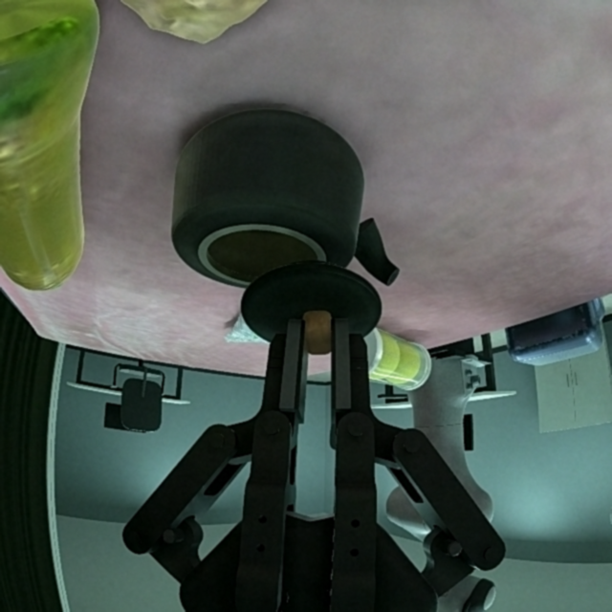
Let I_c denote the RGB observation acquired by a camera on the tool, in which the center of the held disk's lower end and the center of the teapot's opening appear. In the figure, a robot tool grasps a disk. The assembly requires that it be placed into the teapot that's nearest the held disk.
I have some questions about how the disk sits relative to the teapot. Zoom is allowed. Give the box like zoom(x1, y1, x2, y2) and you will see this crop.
zoom(140, 140, 470, 470)
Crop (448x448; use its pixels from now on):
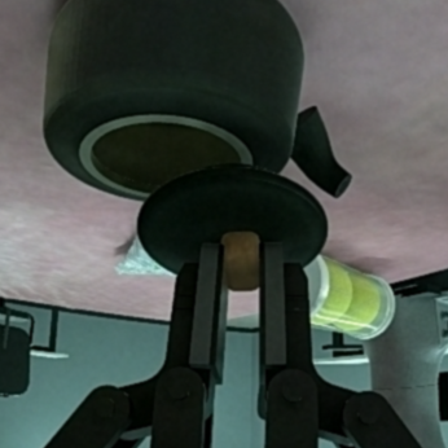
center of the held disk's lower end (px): (232, 207)
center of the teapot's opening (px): (165, 165)
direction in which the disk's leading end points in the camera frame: [0.02, -0.80, 0.61]
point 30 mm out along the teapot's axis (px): (158, 251)
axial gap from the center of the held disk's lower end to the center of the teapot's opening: 12.7 mm
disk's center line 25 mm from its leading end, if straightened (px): (231, 281)
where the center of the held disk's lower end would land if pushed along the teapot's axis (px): (233, 173)
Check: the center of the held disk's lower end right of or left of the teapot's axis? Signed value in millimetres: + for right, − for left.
23.1
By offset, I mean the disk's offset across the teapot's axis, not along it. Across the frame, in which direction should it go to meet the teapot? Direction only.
left
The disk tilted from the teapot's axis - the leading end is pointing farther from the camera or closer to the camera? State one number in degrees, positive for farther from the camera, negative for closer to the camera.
17
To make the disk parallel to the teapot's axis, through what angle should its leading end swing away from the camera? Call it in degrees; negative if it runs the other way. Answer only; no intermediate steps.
-17
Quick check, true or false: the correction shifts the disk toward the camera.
True
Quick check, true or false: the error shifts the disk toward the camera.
False
